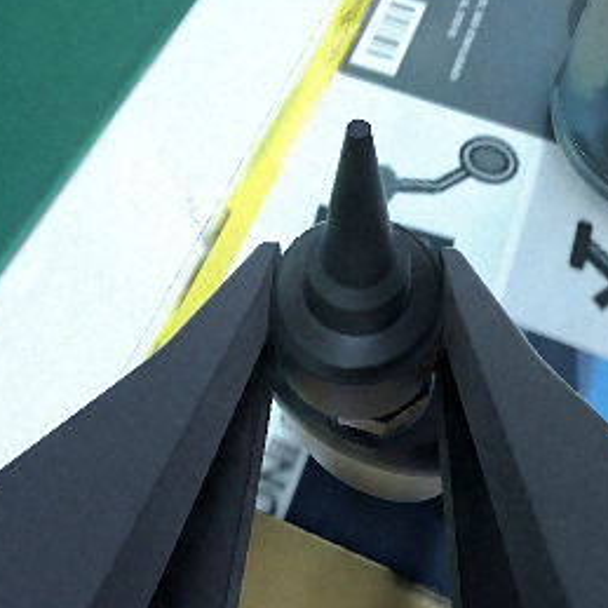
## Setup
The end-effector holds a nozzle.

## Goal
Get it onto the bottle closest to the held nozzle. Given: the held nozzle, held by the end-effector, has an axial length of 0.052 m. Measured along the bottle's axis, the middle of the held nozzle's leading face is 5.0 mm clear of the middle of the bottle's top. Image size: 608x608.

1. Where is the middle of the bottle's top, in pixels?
(375, 353)
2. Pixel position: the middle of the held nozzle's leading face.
(357, 333)
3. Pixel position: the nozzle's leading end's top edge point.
(358, 259)
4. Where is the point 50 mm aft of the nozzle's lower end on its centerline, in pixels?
(358, 140)
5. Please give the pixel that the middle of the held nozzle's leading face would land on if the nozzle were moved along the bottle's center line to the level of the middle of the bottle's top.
(358, 341)
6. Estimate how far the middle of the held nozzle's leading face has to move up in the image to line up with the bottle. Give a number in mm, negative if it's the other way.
-1.9
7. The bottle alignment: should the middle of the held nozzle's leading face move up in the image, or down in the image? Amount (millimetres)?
down, 1.9 mm
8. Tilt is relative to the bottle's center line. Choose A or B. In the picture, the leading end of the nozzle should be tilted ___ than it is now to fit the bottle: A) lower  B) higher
B
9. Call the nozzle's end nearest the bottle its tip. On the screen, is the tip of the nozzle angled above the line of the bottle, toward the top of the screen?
No
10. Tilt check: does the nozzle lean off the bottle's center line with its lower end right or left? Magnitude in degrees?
left, 0.8°
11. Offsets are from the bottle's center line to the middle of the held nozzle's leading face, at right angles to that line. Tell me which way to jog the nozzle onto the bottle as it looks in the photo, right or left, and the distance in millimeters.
Right, 2.9 millimeters
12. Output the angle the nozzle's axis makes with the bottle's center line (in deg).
8.1°
